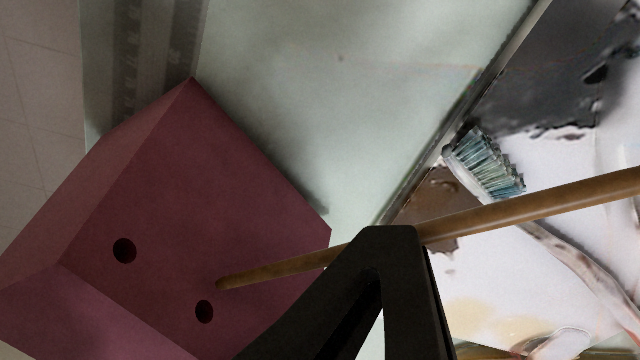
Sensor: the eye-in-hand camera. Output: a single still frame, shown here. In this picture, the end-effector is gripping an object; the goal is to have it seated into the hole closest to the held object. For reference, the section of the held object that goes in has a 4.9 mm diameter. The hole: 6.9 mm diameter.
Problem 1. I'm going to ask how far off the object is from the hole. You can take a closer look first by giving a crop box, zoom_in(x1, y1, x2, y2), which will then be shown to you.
zoom_in(170, 220, 300, 350)
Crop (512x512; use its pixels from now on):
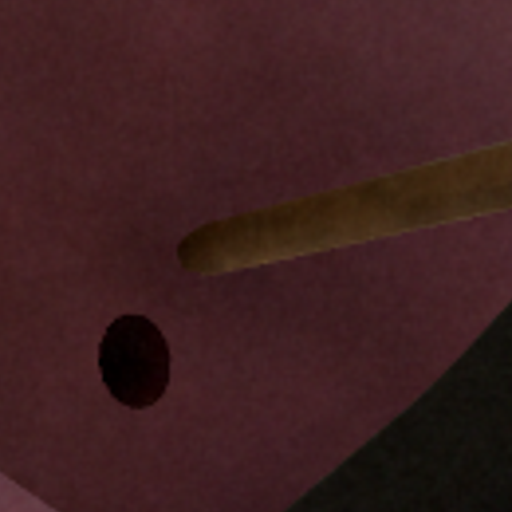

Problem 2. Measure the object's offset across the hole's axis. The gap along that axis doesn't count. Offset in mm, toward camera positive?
-6.1 mm

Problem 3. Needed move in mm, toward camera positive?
6.1 mm
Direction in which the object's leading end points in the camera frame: [-0.89, 0.28, 0.36]
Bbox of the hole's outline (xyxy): [99, 314, 170, 408]

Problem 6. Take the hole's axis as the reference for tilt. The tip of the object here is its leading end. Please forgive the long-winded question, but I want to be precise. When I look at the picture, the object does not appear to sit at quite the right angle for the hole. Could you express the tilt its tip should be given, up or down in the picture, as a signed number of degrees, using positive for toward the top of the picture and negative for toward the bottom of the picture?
-3°

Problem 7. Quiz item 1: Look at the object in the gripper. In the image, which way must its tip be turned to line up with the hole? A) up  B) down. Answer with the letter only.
B
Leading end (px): (187, 254)
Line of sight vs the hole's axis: 43°
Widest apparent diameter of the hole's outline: 95 px
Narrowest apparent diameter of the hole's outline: 71 px
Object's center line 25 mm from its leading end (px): (468, 185)
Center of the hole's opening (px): (135, 360)

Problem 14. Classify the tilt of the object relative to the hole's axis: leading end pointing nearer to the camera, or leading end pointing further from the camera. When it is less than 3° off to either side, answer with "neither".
Nearer
